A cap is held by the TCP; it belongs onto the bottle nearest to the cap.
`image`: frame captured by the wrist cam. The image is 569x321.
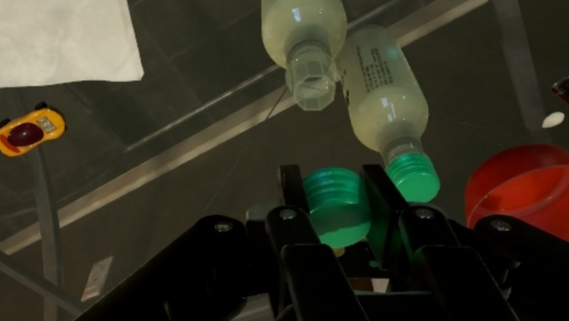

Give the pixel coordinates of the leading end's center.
[329, 191]
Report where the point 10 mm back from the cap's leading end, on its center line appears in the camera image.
[333, 211]
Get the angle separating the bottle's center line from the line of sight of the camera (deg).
32
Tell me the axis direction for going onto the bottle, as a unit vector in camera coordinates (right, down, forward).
[0.03, -0.69, 0.72]
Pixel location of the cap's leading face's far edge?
[333, 214]
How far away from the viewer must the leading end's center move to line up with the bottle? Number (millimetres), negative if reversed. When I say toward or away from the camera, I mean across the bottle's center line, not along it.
-4.6
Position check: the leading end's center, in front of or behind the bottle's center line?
behind
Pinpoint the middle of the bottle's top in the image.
[314, 93]
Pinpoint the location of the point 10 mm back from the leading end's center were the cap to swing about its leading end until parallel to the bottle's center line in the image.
[332, 211]
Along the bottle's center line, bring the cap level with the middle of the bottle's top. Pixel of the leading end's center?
[315, 101]
